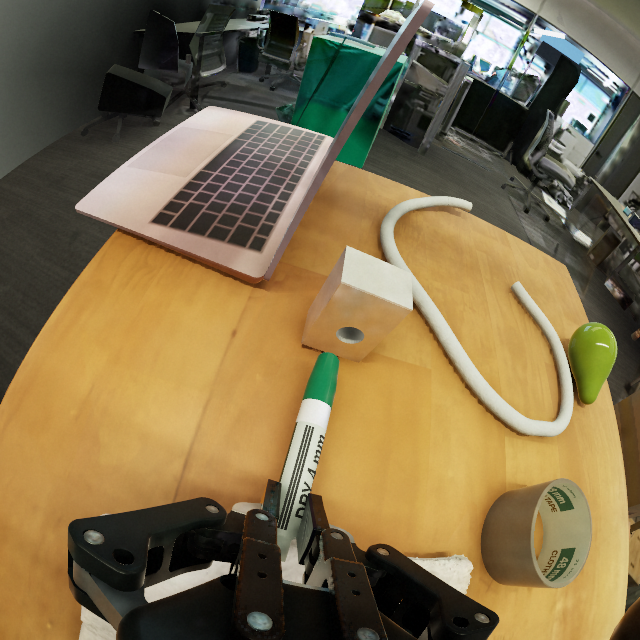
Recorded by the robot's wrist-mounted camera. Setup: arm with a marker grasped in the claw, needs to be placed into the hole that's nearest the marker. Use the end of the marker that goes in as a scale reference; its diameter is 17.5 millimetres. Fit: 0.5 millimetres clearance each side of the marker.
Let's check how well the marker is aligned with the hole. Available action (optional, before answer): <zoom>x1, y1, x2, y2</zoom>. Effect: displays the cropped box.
<zoom>220, 270, 420, 470</zoom>
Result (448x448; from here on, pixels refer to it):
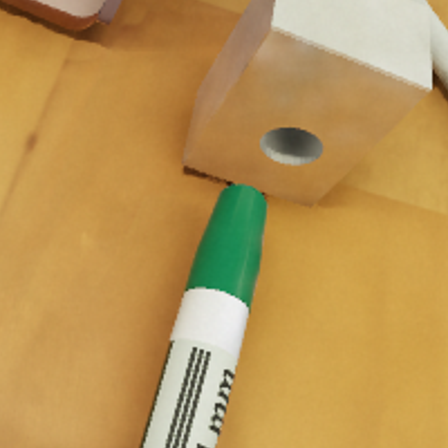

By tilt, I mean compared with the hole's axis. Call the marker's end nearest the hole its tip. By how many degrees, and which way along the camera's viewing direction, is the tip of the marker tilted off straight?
2° away from the camera

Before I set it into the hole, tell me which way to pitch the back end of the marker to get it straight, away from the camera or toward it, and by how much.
Away from the camera by 2°

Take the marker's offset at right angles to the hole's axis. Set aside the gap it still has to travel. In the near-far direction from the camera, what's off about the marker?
It's too far from the camera.

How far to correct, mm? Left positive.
-11 mm

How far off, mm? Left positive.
11 mm

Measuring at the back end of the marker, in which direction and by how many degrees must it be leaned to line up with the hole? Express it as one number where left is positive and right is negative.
-6°

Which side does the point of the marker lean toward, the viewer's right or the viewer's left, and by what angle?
The viewer's right, 6°
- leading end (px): [244, 195]
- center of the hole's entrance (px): [291, 146]
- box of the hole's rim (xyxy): [259, 127, 323, 164]
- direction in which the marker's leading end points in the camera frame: [0.25, -0.75, 0.62]
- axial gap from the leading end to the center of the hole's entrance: 18 mm
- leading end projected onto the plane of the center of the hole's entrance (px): [253, 144]
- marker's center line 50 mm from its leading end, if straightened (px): [216, 366]
